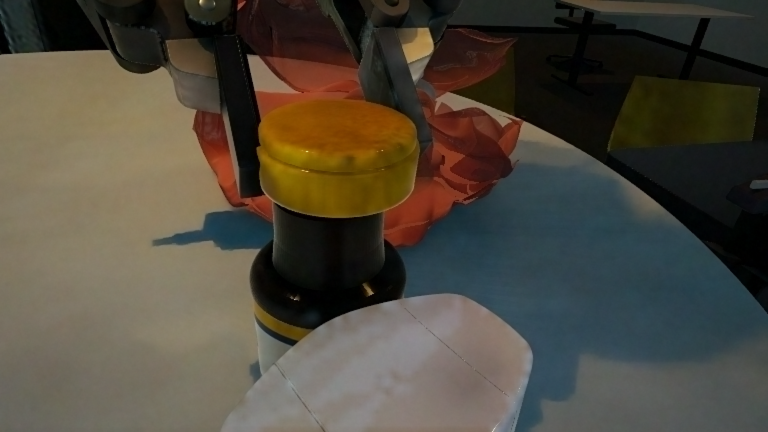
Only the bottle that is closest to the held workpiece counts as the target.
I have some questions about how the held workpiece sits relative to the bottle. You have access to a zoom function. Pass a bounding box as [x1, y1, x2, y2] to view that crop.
[210, 30, 490, 310]
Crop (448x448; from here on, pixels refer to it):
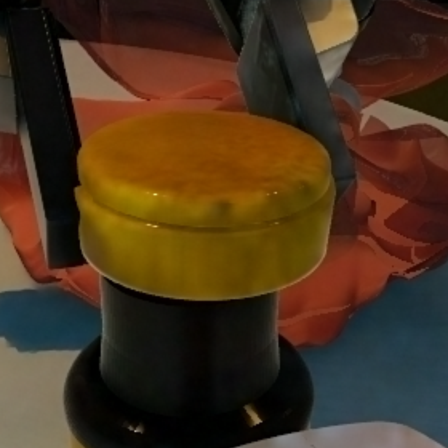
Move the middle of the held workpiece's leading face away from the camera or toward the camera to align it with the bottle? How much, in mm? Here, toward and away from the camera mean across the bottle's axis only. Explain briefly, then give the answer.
Lower end at (205, 236), bottle at (190, 258)
Gap along the axis ≈ 7.2 mm
Pushed straight on, it lands at (205, 274)
Its miss has a component of 16.1 px toward the camera
Scale that way ≈ 2.84 px/mm
Offset = 16.1 / 2.84 = 5.7 mm
=> away, 5.7 mm
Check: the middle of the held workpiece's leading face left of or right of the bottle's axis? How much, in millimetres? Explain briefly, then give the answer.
Lower end at (205, 236), bottle at (190, 258)
Gap along the axis ≈ 7.2 mm
Pushed straight on, it lands at (205, 274)
Its miss has a component of 14.3 px right
Scale that way ≈ 5.87 px/mm
Offset = 14.3 / 5.87 = 2.4 mm
=> right, 2.4 mm
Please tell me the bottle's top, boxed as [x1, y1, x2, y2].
[97, 219, 280, 306]
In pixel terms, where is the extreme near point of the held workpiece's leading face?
(206, 300)
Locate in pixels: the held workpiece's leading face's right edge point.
(325, 237)
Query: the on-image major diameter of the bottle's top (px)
184 px
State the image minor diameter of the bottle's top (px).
87 px
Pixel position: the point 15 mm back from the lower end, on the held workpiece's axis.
(206, 149)
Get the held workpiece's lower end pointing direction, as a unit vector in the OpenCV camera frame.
[-0.06, 0.85, 0.52]
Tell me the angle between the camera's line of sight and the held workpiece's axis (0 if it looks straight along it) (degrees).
63°
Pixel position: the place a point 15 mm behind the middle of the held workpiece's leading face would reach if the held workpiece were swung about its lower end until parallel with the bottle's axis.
(205, 149)
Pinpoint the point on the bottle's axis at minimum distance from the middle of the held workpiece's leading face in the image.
(190, 221)
